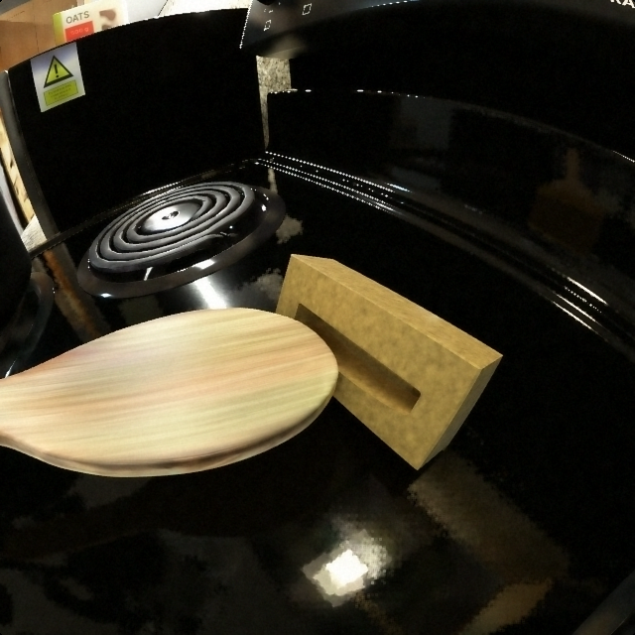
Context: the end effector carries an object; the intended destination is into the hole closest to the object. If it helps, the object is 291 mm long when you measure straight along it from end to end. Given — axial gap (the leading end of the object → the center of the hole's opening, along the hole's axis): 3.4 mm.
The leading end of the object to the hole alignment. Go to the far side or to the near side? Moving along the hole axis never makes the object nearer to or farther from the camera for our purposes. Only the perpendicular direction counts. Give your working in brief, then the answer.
Leading end at (325, 348), hole at (345, 356)
Gap along the axis ≈ 3.4 mm
Pushed straight in, it lands at (333, 346)
Its miss has a component of 10.1 px to the far side
Scale that way ≈ 2.41 px/mm
Offset = 10.1 / 2.41 = 4.2 mm
=> Near side
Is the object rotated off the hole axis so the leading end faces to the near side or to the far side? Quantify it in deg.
Near side, 19 degrees
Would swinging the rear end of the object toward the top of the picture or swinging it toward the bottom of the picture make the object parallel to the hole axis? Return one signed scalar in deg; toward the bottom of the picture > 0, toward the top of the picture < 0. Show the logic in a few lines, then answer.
Leading end at (325, 348)
50 mm back along its center line: (152, 381)
If it were straight, that would be at (152, 369)
The difference has a component of 11.0 px toward the bottom of the picture
At about 4.28 px/mm, that's 11.0 / 4.28 = 2.6 mm
Its rear end leans asin(2.6 / 50) = 3° that way, so its leading end points toward the top of the picture
=> -3
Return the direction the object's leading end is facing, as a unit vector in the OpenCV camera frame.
[0.90, -0.15, 0.41]
